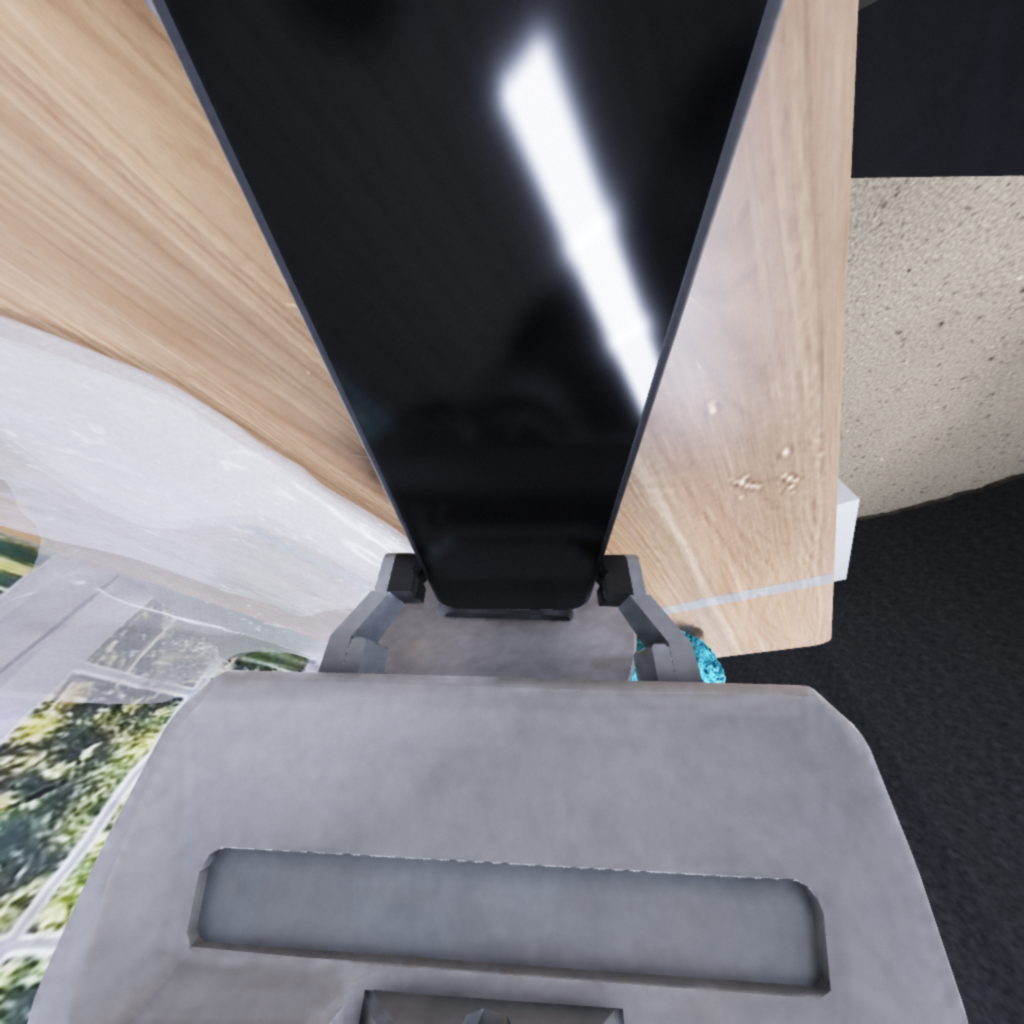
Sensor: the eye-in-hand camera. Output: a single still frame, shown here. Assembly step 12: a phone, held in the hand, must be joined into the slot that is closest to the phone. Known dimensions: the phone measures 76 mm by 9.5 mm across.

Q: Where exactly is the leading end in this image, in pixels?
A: (512, 603)
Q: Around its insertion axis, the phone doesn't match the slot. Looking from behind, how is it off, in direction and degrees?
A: Counter-clockwise by 2°
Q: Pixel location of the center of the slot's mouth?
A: (504, 610)
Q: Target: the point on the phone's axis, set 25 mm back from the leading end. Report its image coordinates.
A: (510, 578)
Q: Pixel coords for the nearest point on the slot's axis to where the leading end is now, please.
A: (502, 599)
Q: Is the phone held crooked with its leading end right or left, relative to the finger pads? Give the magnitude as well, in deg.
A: 0°
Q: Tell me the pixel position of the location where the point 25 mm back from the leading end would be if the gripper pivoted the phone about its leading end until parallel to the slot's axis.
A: (509, 578)
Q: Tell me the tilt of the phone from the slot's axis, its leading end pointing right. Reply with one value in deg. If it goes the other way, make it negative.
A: -1
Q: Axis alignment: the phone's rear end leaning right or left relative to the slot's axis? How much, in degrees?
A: right, 1°
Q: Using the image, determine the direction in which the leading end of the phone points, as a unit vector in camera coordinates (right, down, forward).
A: [0.04, 0.68, 0.74]
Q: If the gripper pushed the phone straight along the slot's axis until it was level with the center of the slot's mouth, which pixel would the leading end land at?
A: (514, 613)
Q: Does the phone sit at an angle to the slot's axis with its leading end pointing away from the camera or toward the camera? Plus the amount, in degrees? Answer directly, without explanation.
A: 0°
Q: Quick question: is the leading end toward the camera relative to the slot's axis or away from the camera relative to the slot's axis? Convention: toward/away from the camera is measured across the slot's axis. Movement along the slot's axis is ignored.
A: toward
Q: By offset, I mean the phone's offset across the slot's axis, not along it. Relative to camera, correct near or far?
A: Far
